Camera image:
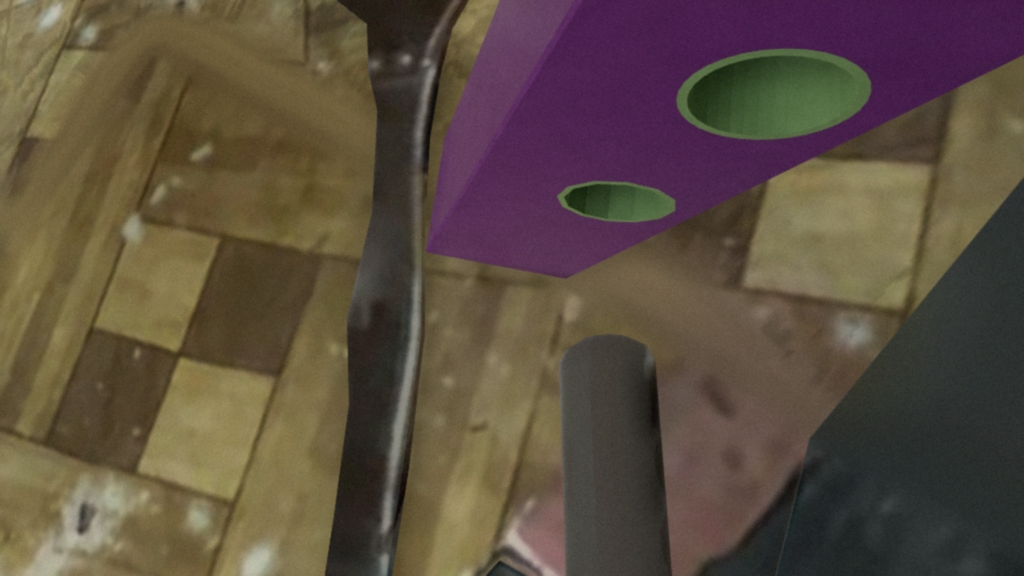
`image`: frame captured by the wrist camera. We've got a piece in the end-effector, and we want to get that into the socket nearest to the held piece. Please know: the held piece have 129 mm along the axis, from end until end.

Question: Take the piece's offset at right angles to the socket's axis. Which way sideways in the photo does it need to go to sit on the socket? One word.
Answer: left

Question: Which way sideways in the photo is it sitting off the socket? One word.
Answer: right

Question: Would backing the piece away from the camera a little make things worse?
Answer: Yes

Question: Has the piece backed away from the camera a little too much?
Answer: Yes

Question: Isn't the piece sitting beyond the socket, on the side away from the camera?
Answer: Yes

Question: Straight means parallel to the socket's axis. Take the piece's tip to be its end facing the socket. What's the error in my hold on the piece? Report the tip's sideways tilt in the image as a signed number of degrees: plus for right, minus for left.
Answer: -8°

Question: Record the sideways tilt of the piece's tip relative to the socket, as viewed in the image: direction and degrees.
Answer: Left, 8°

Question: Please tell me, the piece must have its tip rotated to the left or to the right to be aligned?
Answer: To the right.

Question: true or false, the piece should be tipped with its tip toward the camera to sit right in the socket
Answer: true

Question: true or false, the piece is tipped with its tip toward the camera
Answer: false
